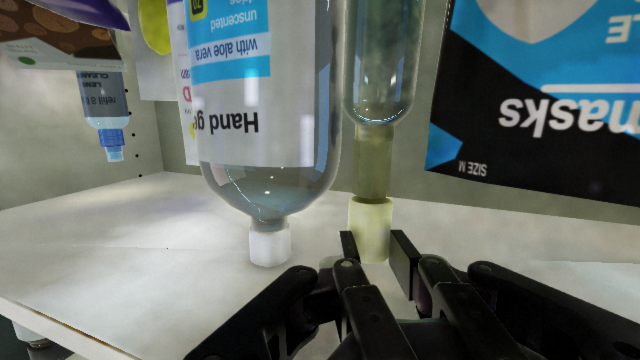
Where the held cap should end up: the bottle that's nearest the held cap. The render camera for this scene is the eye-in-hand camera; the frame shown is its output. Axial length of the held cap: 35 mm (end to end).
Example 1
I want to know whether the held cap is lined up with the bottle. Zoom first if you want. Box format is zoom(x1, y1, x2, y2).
zoom(330, 180, 430, 280)
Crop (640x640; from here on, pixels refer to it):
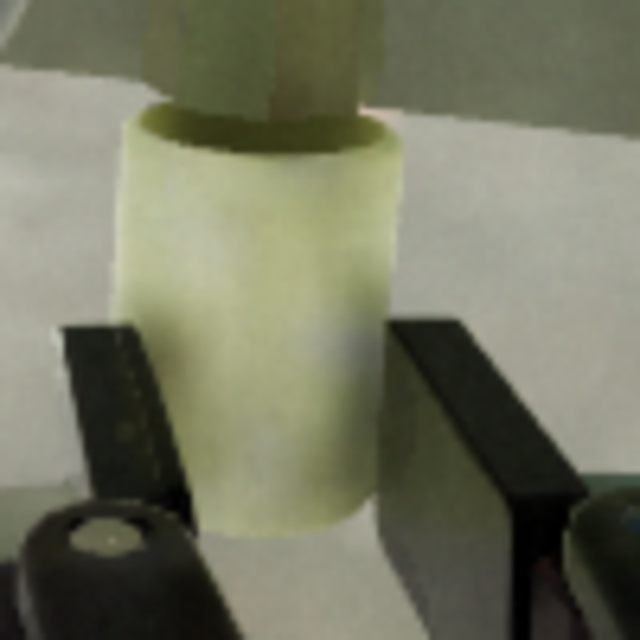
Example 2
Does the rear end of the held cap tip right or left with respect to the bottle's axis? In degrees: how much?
0°
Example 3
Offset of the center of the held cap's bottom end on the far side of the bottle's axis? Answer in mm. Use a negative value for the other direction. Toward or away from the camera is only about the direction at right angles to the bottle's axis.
0
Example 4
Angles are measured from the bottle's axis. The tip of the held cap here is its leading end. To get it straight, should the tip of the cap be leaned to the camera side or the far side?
Lean it 4° to the camera side.
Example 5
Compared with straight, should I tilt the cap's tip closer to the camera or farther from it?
Closer to the camera.
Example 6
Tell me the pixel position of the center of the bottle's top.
(260, 85)
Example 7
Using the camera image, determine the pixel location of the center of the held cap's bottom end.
(261, 123)
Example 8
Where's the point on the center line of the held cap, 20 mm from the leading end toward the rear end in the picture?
(252, 335)
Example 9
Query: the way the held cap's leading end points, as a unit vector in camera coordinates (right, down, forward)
[0.01, -0.98, -0.18]
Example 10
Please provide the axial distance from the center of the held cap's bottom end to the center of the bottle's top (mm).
3
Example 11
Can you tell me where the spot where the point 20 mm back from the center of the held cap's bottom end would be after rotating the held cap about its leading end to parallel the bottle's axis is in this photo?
(252, 329)
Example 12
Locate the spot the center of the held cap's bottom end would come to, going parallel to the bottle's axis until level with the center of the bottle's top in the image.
(263, 86)
